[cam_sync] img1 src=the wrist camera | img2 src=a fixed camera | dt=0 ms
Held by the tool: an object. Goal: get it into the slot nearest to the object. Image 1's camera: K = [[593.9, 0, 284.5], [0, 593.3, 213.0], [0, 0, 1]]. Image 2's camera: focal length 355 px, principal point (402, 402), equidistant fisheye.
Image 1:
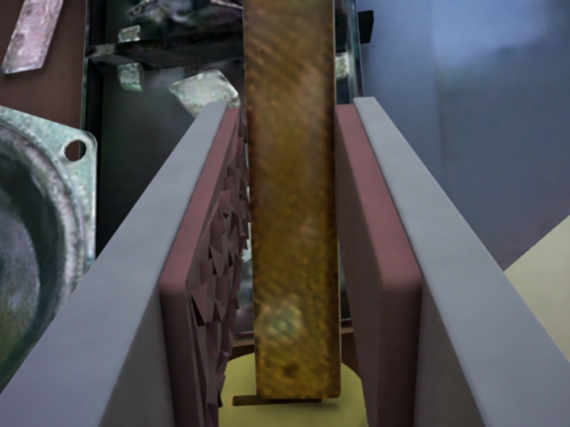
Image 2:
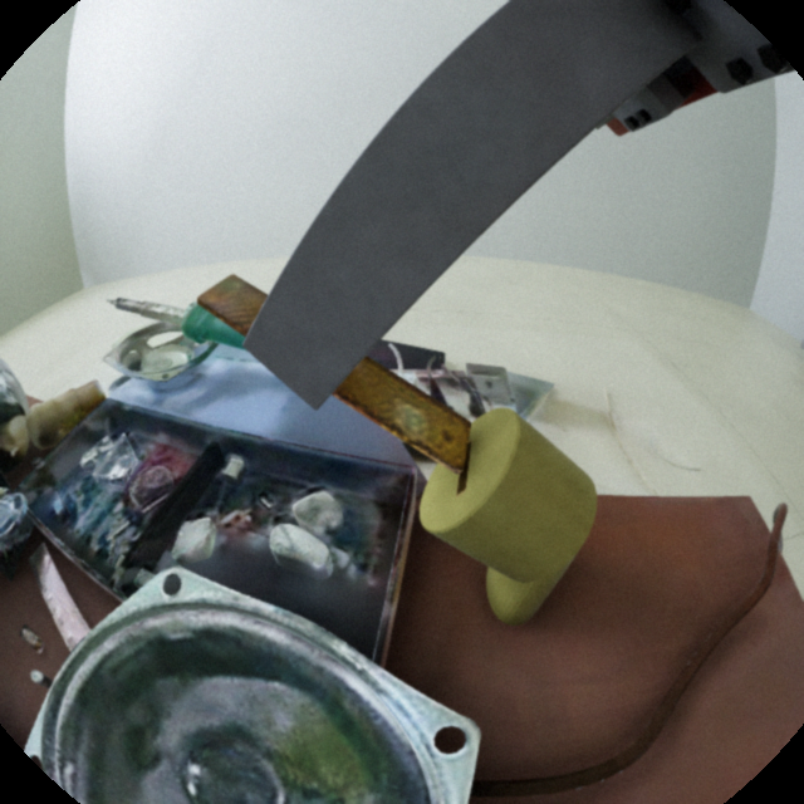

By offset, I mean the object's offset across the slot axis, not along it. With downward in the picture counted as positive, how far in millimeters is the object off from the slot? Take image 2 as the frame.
-4 mm

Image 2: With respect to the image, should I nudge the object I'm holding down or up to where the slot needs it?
down

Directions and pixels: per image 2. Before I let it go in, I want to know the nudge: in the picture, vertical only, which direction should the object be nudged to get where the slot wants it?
Down

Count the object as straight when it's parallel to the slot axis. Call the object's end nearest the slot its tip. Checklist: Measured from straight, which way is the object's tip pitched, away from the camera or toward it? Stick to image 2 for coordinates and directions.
The tip is pitched 5° toward the camera.

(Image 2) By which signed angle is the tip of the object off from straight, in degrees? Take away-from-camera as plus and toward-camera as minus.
-5°

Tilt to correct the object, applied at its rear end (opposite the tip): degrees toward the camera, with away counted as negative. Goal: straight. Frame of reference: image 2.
5°

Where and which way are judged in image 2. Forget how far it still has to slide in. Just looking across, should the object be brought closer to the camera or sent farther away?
closer

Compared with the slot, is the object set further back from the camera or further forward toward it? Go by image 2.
Further back

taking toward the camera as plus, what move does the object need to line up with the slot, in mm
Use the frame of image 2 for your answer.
+2 mm

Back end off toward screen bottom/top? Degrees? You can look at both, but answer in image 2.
Toward screen bottom, 4°

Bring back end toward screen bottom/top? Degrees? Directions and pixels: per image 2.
Toward screen top, 4°

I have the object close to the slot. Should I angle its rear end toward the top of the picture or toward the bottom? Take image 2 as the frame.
Top
